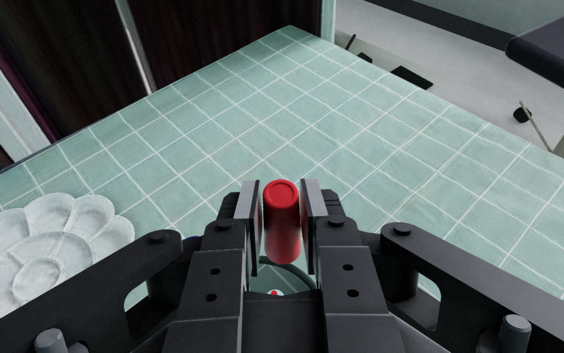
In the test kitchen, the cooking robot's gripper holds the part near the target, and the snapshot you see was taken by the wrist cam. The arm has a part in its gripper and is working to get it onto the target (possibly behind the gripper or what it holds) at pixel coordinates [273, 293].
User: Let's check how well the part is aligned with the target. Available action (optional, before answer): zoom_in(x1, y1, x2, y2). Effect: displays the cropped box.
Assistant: zoom_in(210, 190, 350, 330)
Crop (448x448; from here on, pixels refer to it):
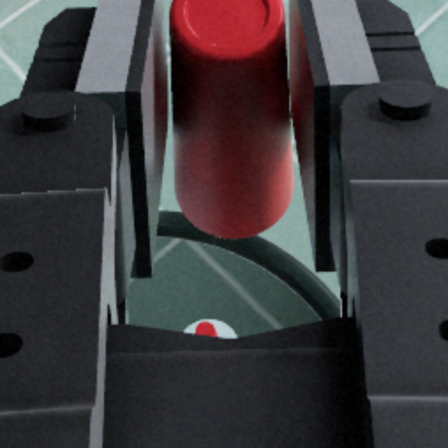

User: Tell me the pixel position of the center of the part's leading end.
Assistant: [234, 183]

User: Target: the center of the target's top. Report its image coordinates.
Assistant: [205, 330]

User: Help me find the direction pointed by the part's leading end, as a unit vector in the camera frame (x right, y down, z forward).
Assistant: [0.02, 0.60, 0.80]

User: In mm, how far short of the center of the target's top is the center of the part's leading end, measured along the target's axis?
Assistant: 23.9 mm

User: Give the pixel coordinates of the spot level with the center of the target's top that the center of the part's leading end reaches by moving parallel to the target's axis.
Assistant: [241, 261]

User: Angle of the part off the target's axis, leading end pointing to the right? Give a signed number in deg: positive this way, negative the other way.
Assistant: -1

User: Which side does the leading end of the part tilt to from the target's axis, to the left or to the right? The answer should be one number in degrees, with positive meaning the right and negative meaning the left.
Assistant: -1

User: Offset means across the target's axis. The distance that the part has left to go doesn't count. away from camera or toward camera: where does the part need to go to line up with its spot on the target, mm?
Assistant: toward camera, 10.7 mm

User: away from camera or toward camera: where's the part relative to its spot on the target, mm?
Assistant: away from camera, 10.7 mm

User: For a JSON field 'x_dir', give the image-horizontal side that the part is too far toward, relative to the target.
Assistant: right

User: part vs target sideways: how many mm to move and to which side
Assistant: 6.8 mm, left

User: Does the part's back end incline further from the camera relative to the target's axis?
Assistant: no

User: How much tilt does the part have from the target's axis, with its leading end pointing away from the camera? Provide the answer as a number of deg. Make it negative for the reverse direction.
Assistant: 4
